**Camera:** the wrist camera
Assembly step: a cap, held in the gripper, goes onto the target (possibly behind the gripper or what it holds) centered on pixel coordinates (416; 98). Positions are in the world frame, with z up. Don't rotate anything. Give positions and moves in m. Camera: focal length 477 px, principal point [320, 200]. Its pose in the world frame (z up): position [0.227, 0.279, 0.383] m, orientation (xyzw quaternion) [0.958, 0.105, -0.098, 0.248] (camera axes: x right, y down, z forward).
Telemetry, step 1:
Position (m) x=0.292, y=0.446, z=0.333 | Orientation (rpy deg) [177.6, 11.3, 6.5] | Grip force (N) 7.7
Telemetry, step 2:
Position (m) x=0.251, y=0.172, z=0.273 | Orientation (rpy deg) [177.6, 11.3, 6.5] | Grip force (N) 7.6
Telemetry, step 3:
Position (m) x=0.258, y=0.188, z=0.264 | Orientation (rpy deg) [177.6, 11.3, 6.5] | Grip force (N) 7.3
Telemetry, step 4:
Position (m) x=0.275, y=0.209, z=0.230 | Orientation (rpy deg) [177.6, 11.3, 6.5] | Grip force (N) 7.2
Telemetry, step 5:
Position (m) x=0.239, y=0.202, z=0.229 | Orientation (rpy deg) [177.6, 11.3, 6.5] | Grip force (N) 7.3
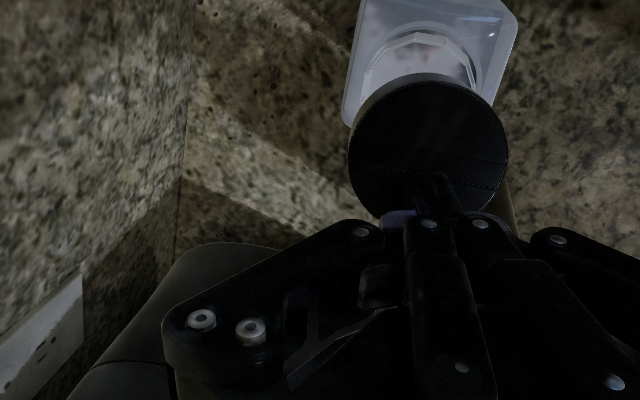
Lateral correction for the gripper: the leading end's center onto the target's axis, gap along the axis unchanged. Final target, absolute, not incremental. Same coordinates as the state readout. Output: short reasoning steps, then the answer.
Now at x=0.239, y=0.202, z=0.229
Move by x=-0.006, y=0.009, z=0.000
x: 0.239 - 0.006 = 0.233
y: 0.202 + 0.009 = 0.211
z: 0.229 + 0.000 = 0.229
So: x=0.233, y=0.211, z=0.229
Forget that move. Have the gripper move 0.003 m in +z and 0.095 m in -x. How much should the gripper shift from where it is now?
x=-0.095, y=0.000, z=0.003
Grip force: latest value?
7.3 N
